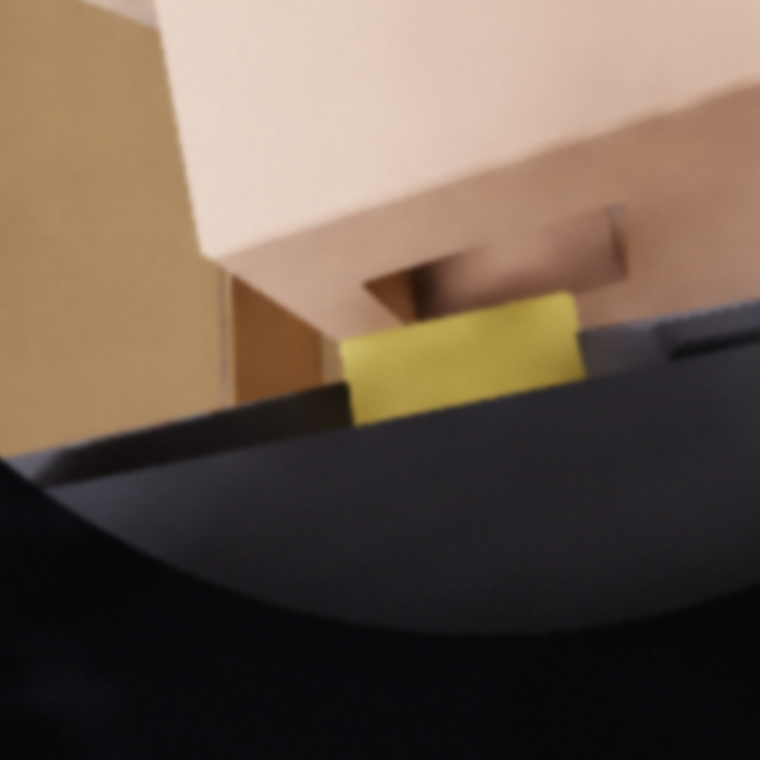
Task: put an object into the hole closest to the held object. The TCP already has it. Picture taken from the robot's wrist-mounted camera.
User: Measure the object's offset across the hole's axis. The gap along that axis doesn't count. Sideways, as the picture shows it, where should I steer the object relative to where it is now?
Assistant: Further right

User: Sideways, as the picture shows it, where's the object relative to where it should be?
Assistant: Too far left

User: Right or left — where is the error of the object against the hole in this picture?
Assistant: Left

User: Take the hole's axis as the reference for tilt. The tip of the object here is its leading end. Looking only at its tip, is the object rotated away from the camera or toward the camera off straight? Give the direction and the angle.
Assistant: Toward the camera, 4°

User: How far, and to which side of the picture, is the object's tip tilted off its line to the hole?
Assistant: 4° to the right

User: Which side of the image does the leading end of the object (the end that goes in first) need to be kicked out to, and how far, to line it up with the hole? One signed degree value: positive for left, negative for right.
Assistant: 4°

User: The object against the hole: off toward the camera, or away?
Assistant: away

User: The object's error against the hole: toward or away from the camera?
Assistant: Away
